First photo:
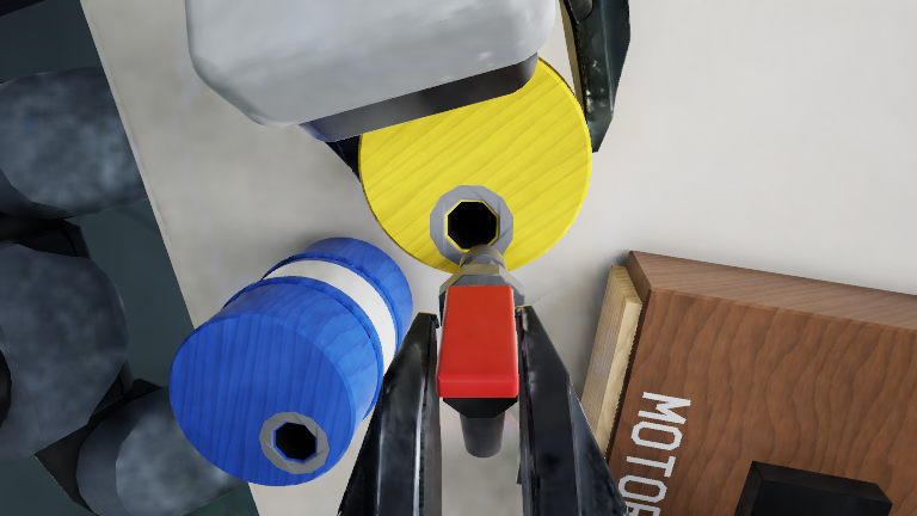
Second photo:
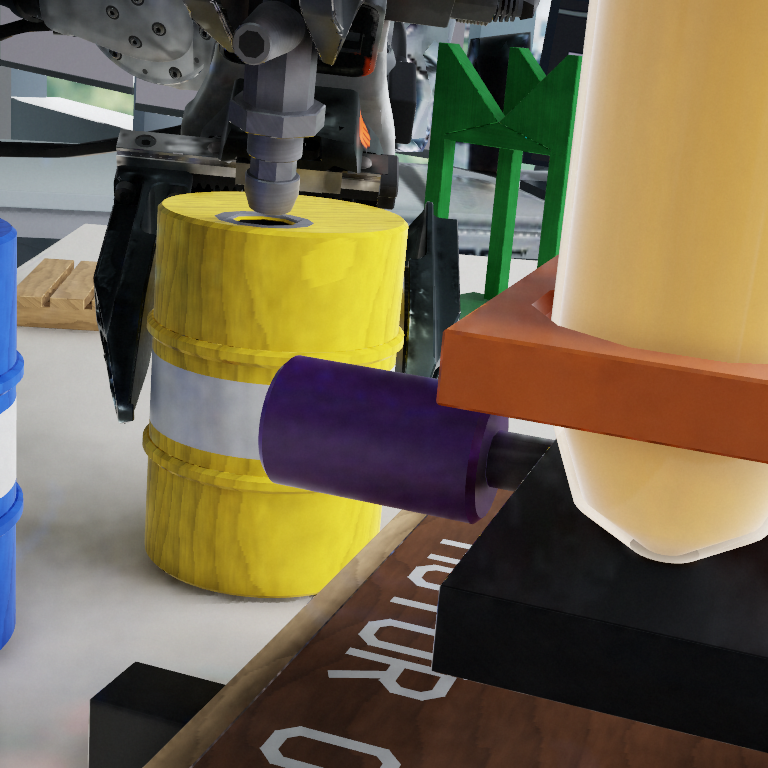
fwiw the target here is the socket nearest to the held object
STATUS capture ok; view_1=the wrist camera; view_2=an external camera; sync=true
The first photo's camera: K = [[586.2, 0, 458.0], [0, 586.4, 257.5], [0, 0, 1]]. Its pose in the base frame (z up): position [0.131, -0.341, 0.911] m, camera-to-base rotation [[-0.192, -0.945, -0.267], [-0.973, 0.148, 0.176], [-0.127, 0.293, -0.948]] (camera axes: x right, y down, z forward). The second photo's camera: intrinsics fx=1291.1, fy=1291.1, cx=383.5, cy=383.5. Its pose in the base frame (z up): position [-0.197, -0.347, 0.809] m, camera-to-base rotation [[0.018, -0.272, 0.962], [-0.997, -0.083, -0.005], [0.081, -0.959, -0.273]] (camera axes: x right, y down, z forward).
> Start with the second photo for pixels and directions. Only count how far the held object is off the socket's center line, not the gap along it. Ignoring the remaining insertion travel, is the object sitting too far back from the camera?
No.
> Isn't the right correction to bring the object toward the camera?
No
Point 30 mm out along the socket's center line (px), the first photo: (456, 261)
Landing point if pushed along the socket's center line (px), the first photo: (484, 255)
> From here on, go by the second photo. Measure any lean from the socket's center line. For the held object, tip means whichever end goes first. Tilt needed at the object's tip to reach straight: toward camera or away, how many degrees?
Toward, 12°
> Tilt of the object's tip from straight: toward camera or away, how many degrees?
Away, 12°
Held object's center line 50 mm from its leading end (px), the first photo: (479, 390)
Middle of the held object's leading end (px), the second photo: (270, 208)
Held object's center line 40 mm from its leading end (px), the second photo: (284, 26)
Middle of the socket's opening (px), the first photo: (471, 227)
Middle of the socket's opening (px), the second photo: (264, 219)
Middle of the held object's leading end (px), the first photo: (483, 260)
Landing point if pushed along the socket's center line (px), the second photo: (269, 226)
